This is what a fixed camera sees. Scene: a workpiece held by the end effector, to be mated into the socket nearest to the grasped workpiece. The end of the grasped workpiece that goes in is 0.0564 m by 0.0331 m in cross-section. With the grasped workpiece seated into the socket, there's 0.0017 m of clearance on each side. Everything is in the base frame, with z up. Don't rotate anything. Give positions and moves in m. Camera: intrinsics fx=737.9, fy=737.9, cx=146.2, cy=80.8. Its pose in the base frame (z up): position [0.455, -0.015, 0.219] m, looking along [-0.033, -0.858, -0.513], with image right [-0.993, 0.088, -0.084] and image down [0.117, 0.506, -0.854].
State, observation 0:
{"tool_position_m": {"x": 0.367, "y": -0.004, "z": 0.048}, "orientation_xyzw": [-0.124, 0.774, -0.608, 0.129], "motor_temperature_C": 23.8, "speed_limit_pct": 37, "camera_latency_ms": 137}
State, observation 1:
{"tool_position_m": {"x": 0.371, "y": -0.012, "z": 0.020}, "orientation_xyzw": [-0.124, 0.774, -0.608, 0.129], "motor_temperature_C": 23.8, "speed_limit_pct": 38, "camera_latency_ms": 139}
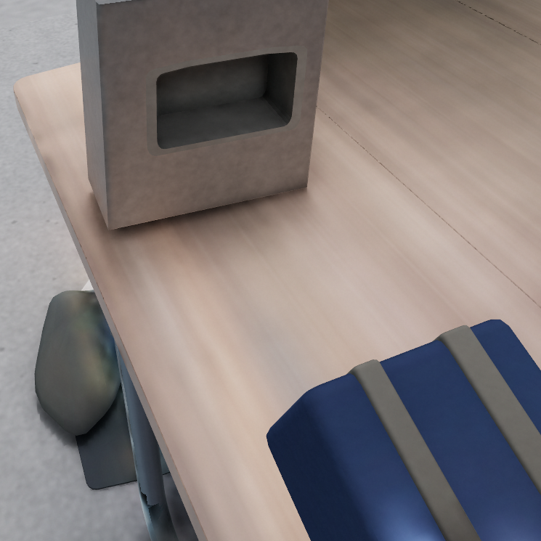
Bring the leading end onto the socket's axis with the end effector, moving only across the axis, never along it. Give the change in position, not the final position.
{"x": -0.018, "y": -0.004, "z": -0.011}
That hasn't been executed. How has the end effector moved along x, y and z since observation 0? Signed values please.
{"x": 0.004, "y": -0.008, "z": -0.028}
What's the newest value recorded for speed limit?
38%
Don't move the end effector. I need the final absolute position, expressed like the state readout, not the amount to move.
{"x": 0.371, "y": -0.012, "z": 0.020}
